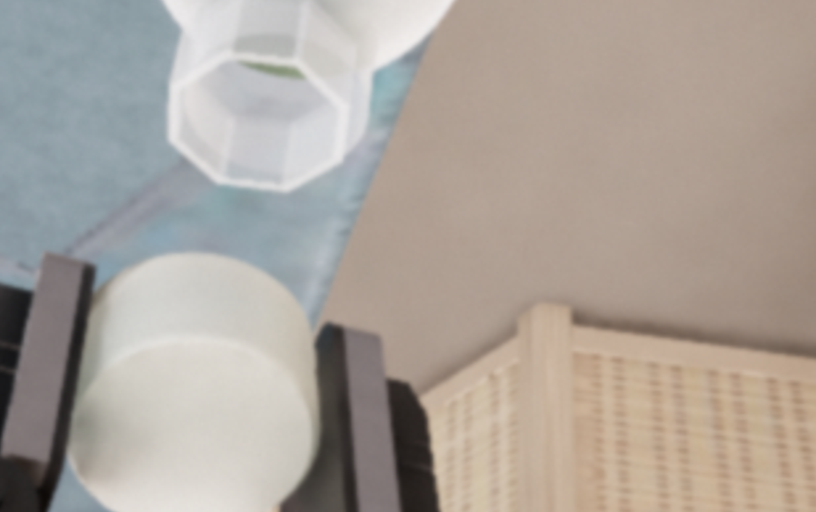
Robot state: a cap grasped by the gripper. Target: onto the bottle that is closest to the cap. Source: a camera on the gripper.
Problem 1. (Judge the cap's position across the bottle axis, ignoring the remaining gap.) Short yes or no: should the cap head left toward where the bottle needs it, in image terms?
No

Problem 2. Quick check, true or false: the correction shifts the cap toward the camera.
True

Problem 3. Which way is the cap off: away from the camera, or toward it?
away

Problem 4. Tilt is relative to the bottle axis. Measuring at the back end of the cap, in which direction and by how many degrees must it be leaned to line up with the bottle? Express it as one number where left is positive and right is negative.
+6°

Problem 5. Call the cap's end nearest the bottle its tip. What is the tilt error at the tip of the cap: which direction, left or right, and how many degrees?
Left, 6°

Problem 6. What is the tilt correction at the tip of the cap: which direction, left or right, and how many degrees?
Right, 6°

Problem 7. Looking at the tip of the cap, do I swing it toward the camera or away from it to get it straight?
Toward

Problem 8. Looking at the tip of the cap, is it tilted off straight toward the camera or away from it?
Away
